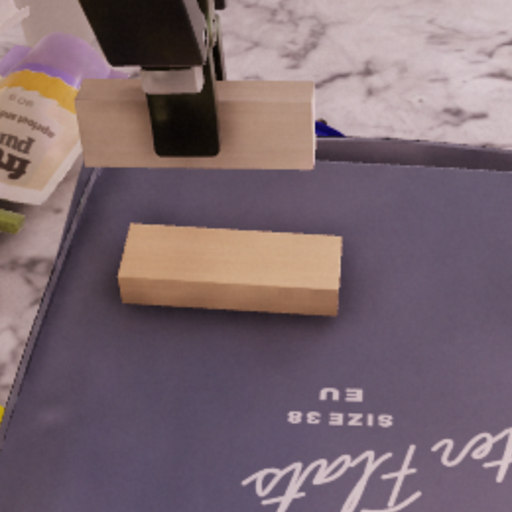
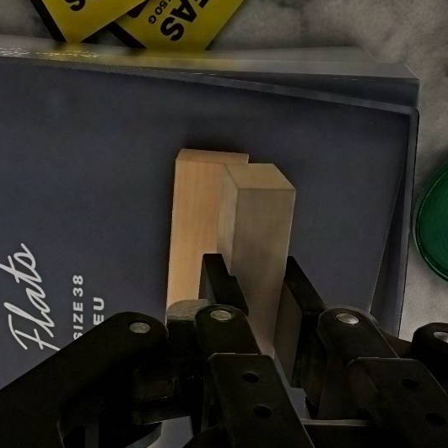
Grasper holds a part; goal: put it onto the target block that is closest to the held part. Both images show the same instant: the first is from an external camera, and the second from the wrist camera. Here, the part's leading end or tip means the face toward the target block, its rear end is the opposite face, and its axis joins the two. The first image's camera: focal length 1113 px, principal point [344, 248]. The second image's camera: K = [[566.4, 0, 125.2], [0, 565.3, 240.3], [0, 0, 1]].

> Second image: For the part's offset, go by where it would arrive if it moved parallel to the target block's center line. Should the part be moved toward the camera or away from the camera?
away from the camera
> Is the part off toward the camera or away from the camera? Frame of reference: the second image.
toward the camera
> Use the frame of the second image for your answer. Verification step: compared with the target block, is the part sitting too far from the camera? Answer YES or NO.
NO
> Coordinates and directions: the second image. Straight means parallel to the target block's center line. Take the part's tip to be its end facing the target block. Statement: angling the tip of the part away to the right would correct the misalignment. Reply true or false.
true
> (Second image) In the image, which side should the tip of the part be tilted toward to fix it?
Right
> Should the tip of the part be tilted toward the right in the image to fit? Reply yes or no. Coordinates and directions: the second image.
yes
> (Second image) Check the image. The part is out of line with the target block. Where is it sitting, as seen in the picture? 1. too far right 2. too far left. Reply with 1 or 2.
1
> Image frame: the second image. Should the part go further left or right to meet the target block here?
left
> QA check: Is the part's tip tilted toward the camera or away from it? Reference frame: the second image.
The tip is tilted 3° away from the camera.
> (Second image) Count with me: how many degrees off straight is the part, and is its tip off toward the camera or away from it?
3 degrees, away from the camera.
